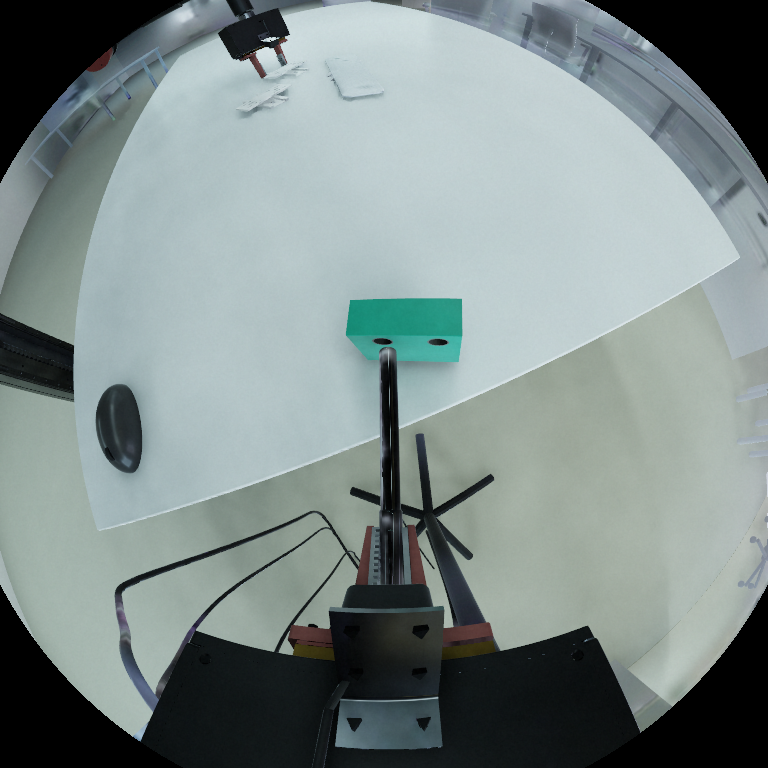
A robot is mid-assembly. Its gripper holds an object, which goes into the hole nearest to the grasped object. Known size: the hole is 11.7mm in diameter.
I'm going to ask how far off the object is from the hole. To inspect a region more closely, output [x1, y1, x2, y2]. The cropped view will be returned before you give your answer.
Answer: [330, 320, 430, 420]
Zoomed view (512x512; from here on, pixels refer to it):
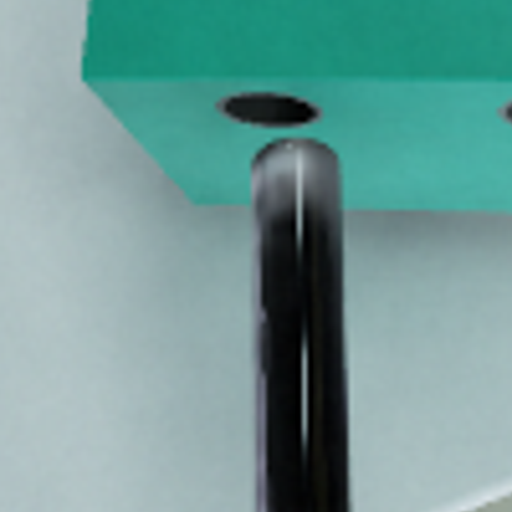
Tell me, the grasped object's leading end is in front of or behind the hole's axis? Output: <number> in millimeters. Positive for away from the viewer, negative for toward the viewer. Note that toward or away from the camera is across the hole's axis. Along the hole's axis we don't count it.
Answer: -3.6
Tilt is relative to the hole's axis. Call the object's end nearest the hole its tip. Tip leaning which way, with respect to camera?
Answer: Away from the camera.
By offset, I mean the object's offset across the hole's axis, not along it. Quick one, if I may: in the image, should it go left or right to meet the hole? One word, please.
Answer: left
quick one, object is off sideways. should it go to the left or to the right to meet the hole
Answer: to the left
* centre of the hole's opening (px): [269, 110]
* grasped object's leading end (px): [295, 151]
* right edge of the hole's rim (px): [316, 114]
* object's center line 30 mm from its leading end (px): [300, 384]
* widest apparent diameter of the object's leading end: 88 px
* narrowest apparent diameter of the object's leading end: 40 px
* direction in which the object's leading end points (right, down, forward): [-0.01, -0.94, 0.35]
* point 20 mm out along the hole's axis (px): [256, 264]
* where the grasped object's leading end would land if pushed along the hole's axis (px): [299, 103]
